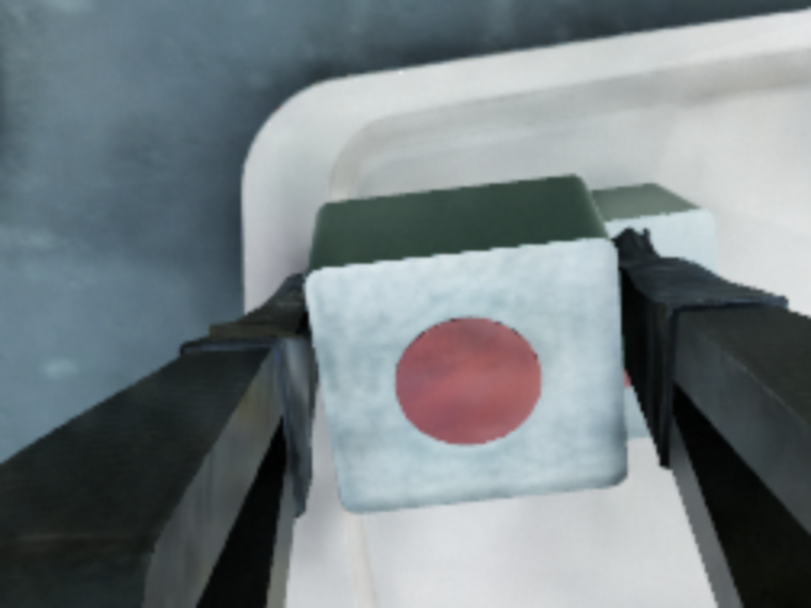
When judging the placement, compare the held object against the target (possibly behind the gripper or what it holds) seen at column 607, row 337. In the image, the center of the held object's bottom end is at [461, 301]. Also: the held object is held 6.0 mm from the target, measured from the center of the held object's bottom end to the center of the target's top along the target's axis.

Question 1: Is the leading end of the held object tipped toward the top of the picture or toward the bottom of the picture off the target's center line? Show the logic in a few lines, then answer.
Leading end at [461, 301]
20 mm back along its center line: [471, 376]
If it were straight, that would be at [491, 349]
The difference has a component of 26.8 px toward the bottom of the picture
At about 7.56 px/mm, that's 26.8 / 7.56 = 3.5 mm
Its rear end leans asin(3.5 / 20) = 10° that way, so its leading end points toward the top of the picture
Final answer: Up
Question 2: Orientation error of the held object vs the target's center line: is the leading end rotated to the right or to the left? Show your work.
Leading end at [461, 301]
20 mm back along its center line: [471, 376]
If it were straight, that would be at [491, 349]
The difference has a component of 18.6 px to the left
At about 7.83 px/mm, that's 18.6 / 7.83 = 2.4 mm
Its rear end leans asin(2.4 / 20) = 7° that way, so its leading end points to the right
Final answer: Right
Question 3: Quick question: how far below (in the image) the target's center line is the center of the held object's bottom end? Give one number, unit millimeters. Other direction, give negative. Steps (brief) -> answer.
Leading end at [461, 301], target at [607, 337]
Gap along the axis ≈ 6.0 mm
Pushed straight on, it lands at [454, 289]
Its miss has a component of 54.9 px toward the top of the picture
Scale that way ≈ 6.34 px/mm
Offset = 54.9 / 6.34 = 8.7 mm
Final answer: -8.7
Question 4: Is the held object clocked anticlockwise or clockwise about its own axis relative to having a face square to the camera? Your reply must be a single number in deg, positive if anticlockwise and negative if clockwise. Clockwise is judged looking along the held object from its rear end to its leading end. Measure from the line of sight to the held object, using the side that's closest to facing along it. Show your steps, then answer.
Across its leading end, its midline runs from [332, 315] to [592, 287]
Square to the camera, that would run from [332, 318] to [592, 284]
So it's rolled about 1° clockwise
Final answer: -1
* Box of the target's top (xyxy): [479, 207, 726, 464]
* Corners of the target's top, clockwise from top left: [479, 238], [718, 207], [726, 428], [497, 464]
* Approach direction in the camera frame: [-0.14, -0.19, 0.97]
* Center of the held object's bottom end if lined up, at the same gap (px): [619, 350]
